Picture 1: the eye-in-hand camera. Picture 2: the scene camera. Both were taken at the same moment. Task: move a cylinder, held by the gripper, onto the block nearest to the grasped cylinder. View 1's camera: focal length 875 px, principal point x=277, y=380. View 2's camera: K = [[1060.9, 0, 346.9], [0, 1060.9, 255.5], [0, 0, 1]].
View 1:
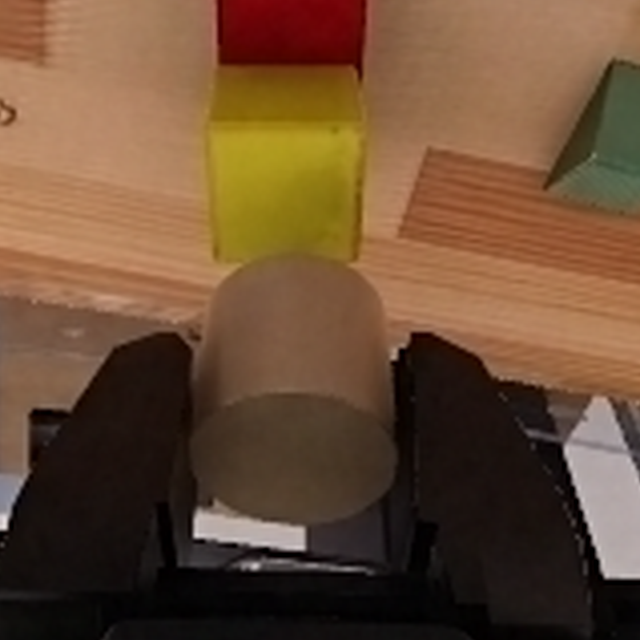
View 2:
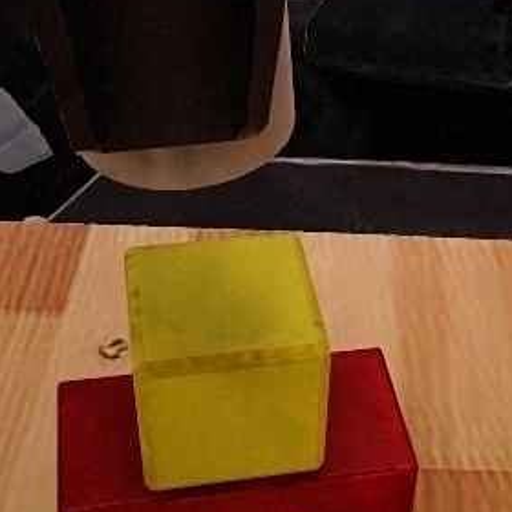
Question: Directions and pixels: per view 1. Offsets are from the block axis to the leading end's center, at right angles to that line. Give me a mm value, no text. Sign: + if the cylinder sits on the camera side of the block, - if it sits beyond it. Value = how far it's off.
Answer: -4.0

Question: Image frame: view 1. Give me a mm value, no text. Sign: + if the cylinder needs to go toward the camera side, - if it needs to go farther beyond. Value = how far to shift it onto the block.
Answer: 4.0

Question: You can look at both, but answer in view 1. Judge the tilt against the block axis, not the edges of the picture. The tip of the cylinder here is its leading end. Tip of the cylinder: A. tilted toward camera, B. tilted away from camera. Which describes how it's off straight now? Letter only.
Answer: A

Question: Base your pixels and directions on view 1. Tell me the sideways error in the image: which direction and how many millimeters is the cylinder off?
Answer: Right, 2.2 mm
